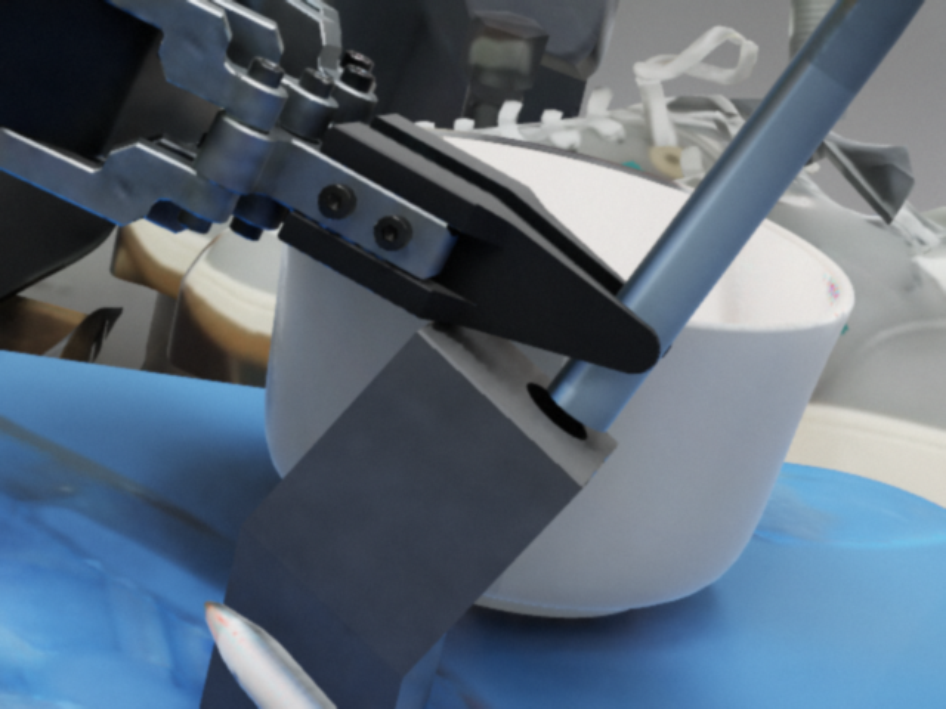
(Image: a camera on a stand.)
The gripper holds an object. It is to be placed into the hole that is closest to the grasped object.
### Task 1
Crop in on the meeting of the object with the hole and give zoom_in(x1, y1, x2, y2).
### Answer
zoom_in(450, 230, 780, 560)
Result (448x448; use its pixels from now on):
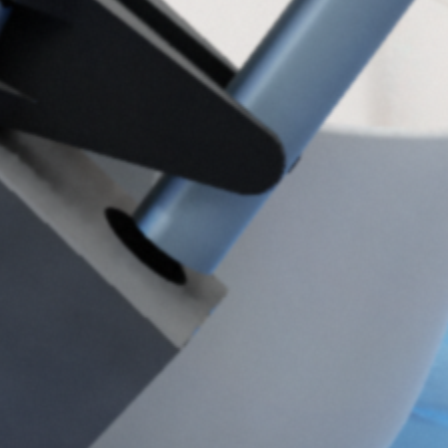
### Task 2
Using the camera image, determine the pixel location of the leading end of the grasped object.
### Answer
(172, 243)
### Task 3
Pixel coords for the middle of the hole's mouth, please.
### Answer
(145, 246)
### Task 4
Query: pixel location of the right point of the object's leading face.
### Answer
(212, 273)
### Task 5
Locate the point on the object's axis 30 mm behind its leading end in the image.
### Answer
(323, 39)
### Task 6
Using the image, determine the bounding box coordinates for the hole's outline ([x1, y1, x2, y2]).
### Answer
[104, 207, 186, 284]
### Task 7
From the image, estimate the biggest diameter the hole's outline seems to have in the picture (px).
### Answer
109 px
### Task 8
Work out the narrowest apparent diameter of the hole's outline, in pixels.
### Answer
28 px
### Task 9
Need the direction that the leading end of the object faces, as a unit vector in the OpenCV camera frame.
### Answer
[-0.57, 0.78, 0.25]
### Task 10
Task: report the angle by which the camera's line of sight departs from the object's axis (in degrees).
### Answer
76°
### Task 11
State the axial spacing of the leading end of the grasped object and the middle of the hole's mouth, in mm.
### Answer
2.7 mm
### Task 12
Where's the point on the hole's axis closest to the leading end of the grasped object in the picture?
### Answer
(160, 230)
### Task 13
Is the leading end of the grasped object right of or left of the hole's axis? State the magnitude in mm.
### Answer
Right, 2.1 mm
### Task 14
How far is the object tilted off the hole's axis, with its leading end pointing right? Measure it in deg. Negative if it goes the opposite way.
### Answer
6
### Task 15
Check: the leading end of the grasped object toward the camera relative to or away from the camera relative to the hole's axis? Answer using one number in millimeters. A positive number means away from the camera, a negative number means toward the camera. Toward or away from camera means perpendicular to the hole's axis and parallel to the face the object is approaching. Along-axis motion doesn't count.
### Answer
-0.6
